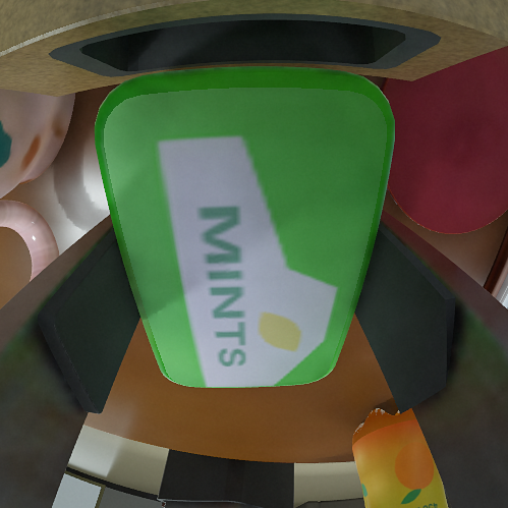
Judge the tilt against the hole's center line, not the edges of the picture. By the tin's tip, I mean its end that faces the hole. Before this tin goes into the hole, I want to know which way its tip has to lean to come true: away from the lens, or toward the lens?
Away from the lens

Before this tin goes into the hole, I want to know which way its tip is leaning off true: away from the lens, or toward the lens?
Toward the lens

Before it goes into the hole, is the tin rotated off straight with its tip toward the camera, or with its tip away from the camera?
It's rotated with its tip toward the camera.
